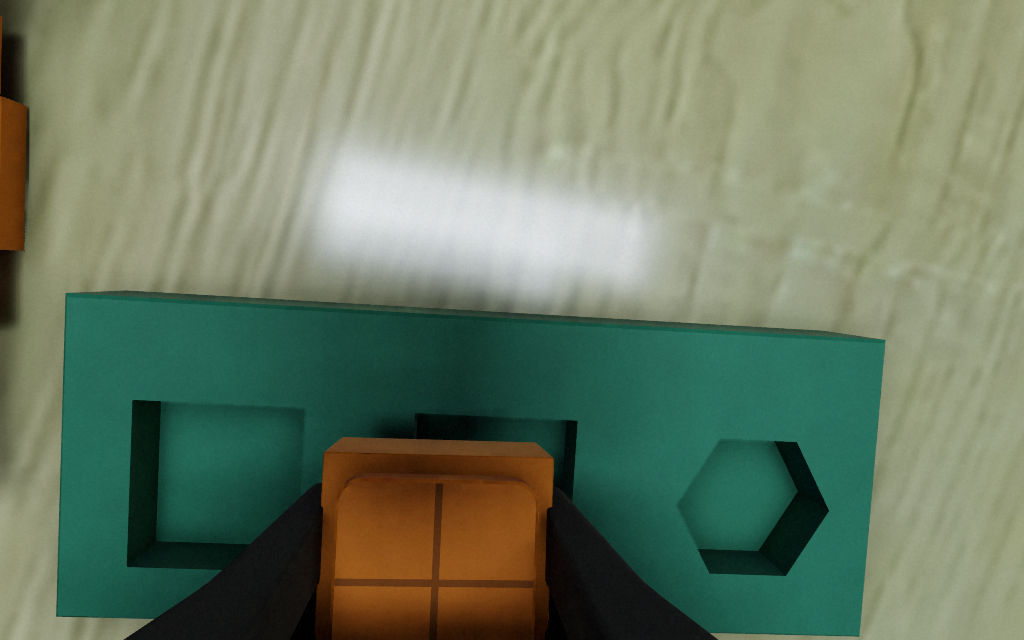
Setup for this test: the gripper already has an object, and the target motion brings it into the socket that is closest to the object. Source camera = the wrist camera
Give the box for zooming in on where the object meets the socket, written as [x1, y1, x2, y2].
[270, 120, 790, 640]
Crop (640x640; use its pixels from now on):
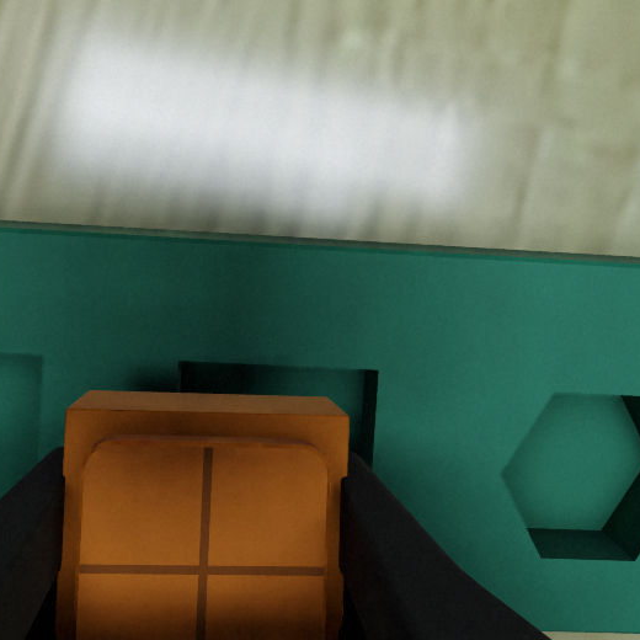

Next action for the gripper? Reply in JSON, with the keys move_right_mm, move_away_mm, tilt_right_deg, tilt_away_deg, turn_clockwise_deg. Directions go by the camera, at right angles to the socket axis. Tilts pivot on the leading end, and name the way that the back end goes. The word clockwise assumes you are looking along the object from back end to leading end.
{"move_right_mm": 10.4, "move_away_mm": 2.6, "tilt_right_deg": -2, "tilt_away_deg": 6, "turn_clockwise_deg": 1}
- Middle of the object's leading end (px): [204, 515]
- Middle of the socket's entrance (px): [273, 465]
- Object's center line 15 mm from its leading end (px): [203, 546]
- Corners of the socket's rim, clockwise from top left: [178, 360], [378, 370], [365, 566], [167, 560]
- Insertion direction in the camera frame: [-0.07, -0.06, 1.00]
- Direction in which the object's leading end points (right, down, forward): [-0.10, 0.05, 0.99]

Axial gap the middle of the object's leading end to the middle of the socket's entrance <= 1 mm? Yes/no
No
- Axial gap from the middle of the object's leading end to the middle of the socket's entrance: 29.1 mm
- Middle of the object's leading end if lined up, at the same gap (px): [283, 529]
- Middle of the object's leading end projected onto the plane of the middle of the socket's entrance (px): [208, 453]
